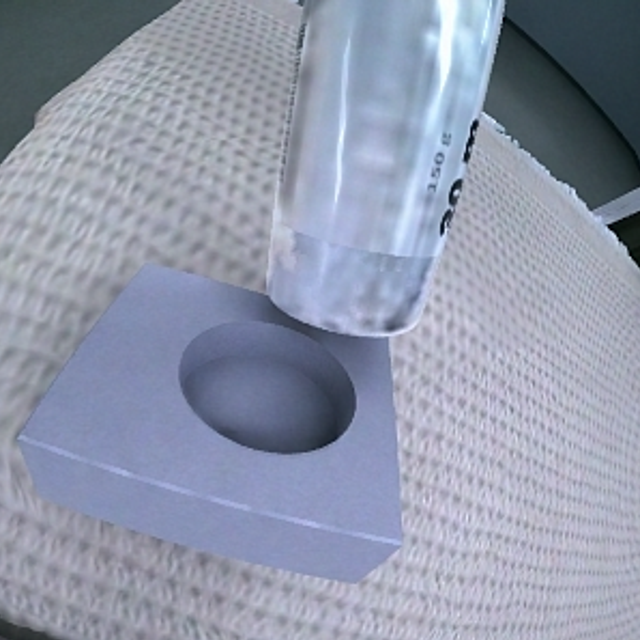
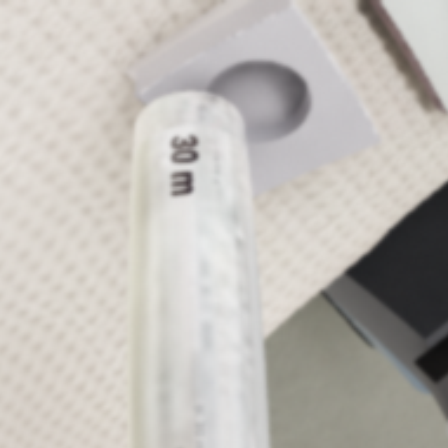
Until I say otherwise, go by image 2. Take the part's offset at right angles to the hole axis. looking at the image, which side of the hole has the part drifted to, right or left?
left
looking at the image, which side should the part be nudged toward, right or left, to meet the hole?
right
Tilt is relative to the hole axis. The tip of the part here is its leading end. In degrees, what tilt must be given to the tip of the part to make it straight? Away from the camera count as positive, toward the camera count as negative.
+12°
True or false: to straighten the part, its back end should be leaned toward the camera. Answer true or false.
true
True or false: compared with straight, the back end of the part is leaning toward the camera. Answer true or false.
false
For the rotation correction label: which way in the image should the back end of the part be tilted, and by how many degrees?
Right, 2°
